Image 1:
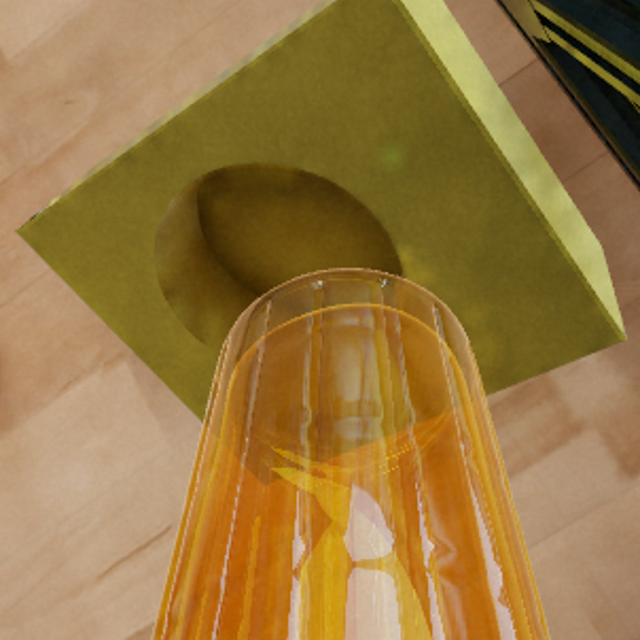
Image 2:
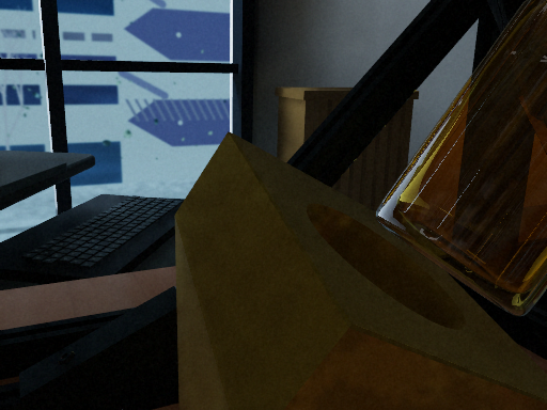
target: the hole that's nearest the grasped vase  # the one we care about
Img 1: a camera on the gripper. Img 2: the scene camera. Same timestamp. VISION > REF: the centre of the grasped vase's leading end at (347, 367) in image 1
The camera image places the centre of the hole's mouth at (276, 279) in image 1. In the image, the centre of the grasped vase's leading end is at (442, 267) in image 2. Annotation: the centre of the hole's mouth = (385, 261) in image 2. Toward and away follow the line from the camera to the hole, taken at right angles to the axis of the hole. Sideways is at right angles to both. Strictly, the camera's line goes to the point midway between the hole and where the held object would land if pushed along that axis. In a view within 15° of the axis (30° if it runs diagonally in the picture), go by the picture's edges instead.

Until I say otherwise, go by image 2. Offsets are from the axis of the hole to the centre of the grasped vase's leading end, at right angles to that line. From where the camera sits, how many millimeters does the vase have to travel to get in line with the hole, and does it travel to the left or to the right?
15.5 mm, to the left
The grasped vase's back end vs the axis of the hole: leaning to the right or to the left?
Left
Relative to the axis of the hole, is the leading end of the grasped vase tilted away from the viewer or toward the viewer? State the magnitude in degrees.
Toward, 11°
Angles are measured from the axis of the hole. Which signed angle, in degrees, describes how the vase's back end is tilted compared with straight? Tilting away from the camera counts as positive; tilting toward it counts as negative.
+11°
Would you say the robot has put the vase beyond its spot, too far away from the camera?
Yes
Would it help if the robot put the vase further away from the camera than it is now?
No
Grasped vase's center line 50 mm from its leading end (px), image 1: (350, 564)
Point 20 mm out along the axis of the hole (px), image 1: (250, 333)
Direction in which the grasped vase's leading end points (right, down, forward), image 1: [-0.06, -0.44, 0.90]
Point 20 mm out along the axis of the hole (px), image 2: (423, 212)
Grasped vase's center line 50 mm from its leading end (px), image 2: (528, 148)
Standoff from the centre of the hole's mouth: 6.3 mm
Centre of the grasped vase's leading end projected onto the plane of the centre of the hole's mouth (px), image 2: (431, 280)
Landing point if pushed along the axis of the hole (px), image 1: (351, 349)
